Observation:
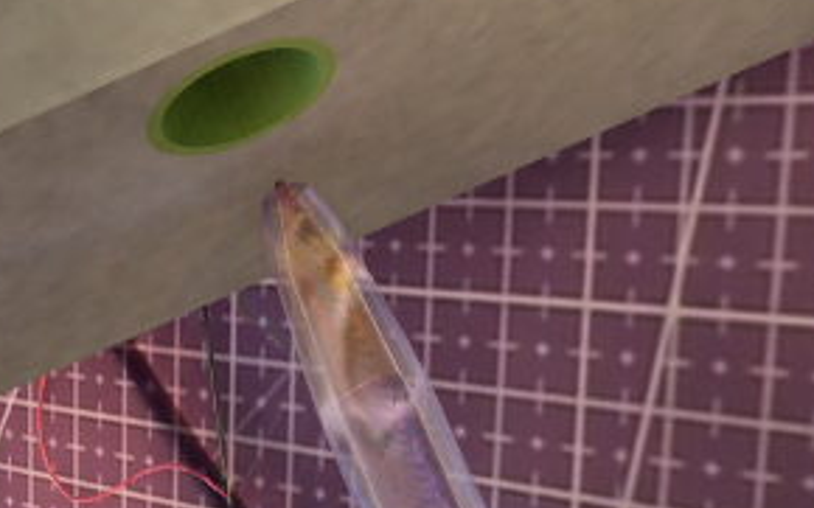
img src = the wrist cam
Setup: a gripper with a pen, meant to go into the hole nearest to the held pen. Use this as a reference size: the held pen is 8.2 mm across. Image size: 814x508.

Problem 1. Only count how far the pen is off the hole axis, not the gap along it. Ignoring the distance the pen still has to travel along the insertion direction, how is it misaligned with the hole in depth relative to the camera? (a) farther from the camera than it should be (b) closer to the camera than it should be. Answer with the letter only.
a
